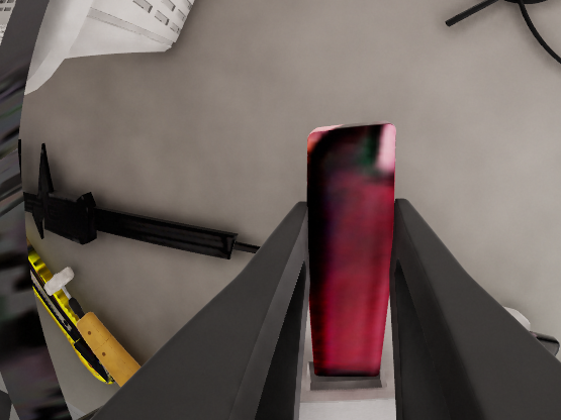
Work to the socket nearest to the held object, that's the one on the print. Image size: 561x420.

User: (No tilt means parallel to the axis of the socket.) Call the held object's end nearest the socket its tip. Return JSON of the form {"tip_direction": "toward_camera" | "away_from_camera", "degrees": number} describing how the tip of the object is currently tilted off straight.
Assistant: {"tip_direction": "away_from_camera", "degrees": 6}
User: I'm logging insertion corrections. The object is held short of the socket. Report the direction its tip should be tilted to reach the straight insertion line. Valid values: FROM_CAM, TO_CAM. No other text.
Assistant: TO_CAM
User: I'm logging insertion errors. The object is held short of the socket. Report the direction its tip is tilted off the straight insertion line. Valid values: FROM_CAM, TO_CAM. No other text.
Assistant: FROM_CAM
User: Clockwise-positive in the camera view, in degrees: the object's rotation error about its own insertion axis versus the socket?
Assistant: 3°
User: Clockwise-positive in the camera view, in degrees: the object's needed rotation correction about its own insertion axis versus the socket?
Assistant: -3°
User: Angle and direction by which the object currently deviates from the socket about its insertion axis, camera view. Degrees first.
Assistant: 3° clockwise
